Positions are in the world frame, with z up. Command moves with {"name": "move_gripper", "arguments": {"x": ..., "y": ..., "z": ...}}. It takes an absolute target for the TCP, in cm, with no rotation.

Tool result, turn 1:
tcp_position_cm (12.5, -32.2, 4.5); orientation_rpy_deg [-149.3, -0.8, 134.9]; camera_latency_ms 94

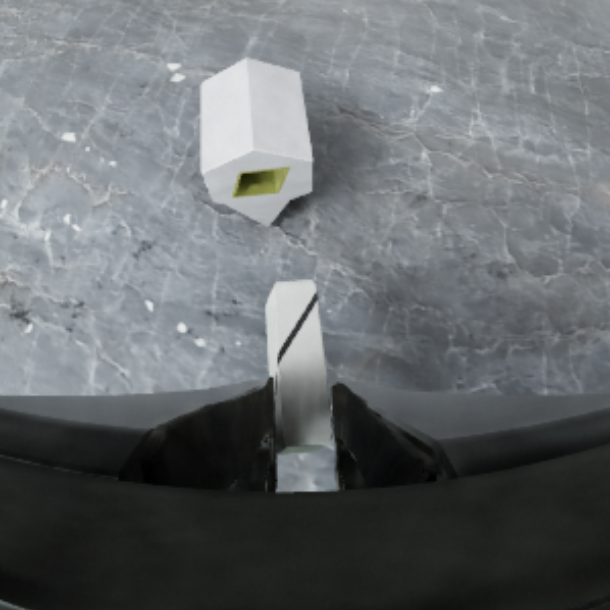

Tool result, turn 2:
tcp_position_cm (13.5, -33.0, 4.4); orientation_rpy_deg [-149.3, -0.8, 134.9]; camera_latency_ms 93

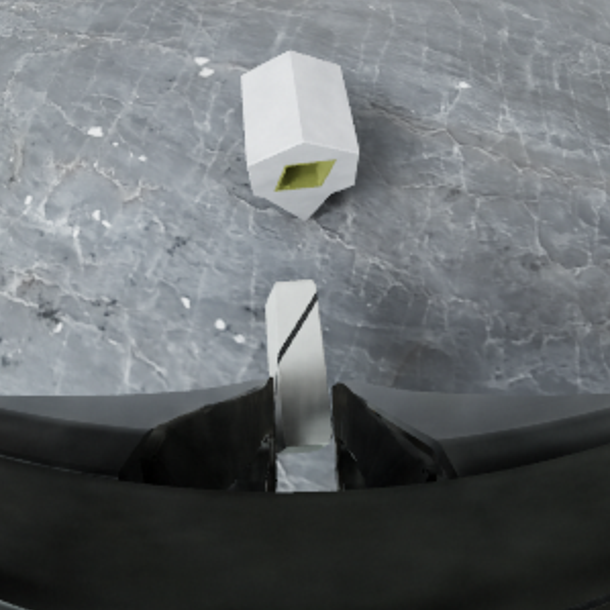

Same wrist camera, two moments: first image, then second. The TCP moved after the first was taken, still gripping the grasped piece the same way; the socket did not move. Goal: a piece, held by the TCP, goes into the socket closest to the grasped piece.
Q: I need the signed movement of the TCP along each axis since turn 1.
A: (1.0, -0.8, -0.1)

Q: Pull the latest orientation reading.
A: [-149.3, -0.8, 134.9]
